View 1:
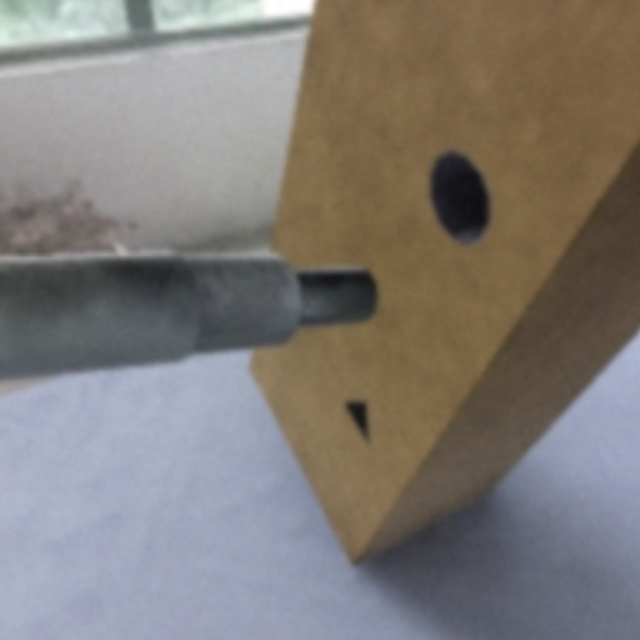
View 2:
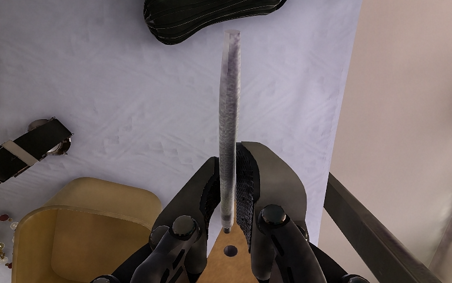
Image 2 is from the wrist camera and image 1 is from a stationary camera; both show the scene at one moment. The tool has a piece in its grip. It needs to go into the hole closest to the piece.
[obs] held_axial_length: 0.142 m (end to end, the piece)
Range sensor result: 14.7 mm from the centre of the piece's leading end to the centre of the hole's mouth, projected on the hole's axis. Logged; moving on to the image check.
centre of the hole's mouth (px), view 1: [458, 198]
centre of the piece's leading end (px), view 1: [361, 295]
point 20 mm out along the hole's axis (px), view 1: [303, 244]
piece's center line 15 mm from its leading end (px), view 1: [233, 302]
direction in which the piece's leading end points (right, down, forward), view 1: [0.80, -0.03, 0.60]
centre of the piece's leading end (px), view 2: [227, 230]
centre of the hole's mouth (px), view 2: [230, 250]
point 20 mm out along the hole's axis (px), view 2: [231, 231]
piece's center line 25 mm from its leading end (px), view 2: [227, 211]
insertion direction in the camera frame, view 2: [-0.01, 0.92, 0.39]
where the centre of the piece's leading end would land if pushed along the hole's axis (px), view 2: [226, 244]
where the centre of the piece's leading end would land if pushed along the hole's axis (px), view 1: [468, 258]
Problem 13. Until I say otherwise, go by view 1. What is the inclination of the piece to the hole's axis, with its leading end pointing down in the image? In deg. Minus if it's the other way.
+13
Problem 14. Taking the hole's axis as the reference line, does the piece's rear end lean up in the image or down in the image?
up
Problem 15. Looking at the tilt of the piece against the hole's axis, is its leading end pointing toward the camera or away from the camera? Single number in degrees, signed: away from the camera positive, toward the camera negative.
+11
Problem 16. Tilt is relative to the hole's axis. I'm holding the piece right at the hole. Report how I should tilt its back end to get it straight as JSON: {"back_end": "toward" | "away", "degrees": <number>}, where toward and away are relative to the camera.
{"back_end": "away", "degrees": 11}
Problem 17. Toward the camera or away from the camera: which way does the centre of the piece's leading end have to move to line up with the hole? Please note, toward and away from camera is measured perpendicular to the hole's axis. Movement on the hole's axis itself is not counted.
toward
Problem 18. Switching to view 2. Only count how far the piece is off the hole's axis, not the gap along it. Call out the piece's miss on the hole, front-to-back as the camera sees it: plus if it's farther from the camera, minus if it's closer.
+6.4 mm
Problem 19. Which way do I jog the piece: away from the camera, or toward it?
toward
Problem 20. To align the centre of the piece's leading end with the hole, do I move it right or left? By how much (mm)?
right, 3.1 mm
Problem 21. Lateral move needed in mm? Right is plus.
3.1 mm
